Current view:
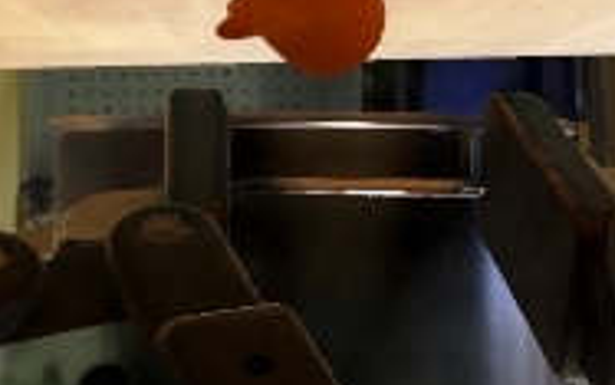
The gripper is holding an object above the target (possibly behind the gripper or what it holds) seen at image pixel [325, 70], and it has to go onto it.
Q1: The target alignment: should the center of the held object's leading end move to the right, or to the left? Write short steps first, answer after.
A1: Leading end at (304, 122), target at (325, 70)
Gap along the axis ≈ 9.6 mm
Pushed straight on, it lands at (302, 69)
Its miss has a component of 23.3 px to the left
Scale that way ≈ 5.37 px/mm
Offset = 23.3 / 5.37 = 4.3 mm
Answer: Right
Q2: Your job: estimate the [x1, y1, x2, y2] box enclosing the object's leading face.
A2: [43, 108, 574, 130]
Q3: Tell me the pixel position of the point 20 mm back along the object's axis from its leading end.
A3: (306, 234)
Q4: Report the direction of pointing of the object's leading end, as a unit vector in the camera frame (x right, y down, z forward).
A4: [0.00, -0.98, 0.22]
